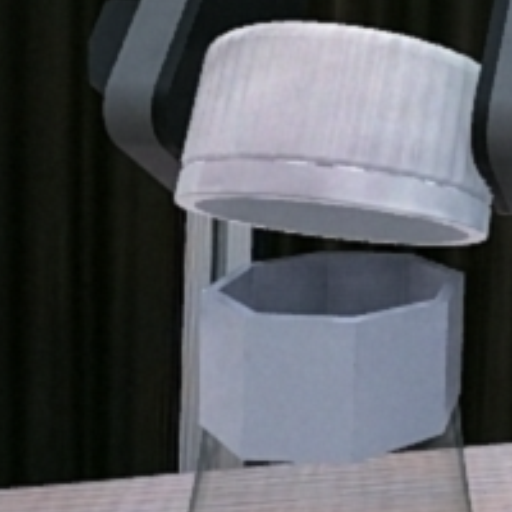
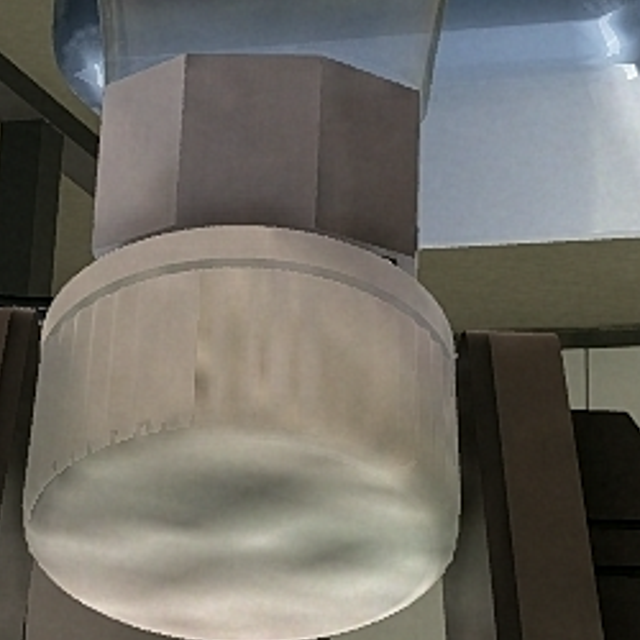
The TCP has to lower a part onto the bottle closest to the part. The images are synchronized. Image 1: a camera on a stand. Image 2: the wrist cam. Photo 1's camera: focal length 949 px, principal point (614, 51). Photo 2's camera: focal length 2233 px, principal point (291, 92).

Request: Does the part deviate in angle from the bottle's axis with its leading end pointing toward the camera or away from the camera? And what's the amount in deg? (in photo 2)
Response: away, 21 deg

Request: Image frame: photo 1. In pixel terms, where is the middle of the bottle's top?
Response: (339, 281)

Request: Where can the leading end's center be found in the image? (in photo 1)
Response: (336, 223)

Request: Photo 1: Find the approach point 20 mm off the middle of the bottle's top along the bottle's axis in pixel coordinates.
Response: (345, 90)

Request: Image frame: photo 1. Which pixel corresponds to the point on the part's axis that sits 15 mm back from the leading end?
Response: (360, 84)

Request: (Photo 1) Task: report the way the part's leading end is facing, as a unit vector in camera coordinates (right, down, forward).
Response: [-0.08, 0.95, -0.32]

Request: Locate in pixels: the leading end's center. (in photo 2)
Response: (247, 351)

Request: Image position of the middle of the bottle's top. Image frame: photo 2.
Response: (258, 273)

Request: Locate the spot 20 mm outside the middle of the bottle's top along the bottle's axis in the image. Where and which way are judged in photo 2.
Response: (246, 534)

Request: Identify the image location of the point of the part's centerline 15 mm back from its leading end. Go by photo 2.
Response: (241, 524)

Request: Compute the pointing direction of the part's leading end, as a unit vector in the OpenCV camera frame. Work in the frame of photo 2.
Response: [0.02, -0.75, 0.66]

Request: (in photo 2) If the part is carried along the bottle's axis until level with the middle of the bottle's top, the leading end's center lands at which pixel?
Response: (251, 273)

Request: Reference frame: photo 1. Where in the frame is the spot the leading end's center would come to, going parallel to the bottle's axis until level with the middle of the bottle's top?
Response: (334, 281)

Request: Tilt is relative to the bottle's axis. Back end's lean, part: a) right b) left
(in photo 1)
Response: a
